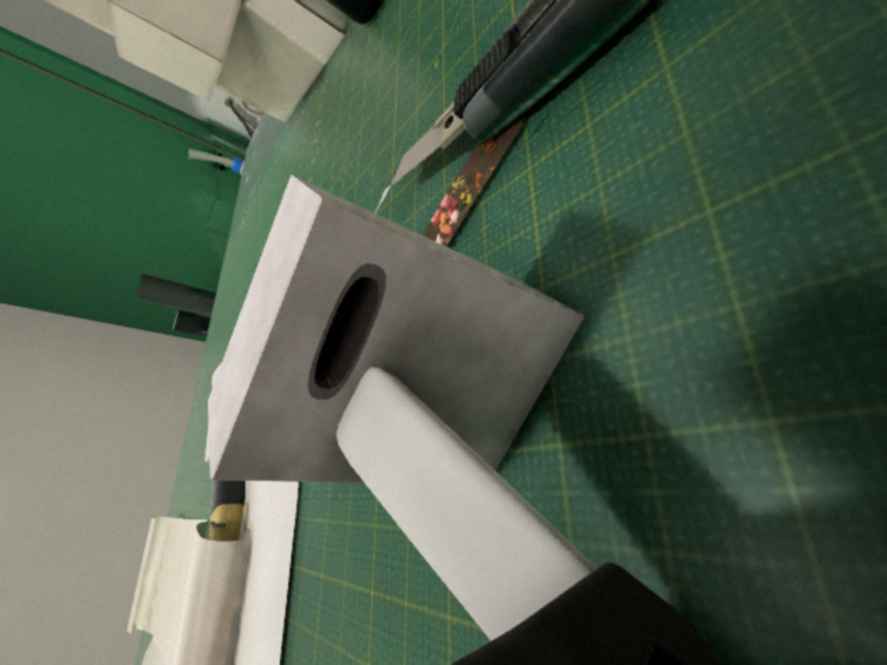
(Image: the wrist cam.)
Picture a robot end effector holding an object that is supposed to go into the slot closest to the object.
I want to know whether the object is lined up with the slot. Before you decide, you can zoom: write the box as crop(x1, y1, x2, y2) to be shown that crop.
crop(130, 160, 620, 650)
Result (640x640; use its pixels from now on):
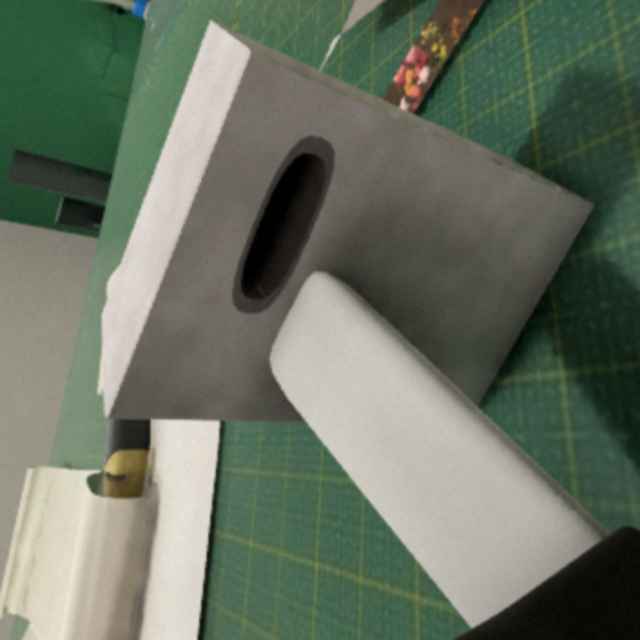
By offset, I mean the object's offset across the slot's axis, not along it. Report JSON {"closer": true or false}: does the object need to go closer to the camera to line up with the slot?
{"closer": true}
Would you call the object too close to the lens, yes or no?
No
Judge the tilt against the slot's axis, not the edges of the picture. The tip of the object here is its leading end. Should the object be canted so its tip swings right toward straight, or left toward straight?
Right
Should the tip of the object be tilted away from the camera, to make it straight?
Yes
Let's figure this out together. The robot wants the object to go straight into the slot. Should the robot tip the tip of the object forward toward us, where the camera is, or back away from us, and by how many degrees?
Back away from us, 19 degrees.
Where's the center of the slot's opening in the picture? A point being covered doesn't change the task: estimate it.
[282, 229]
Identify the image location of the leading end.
[290, 313]
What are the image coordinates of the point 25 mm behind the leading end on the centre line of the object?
[384, 416]
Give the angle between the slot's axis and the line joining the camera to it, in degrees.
31
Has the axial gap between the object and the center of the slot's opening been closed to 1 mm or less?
yes
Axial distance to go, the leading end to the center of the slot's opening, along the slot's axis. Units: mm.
0.8 mm
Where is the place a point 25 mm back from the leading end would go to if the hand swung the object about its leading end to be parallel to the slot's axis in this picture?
[342, 412]
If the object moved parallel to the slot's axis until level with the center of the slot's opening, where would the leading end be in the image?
[288, 310]
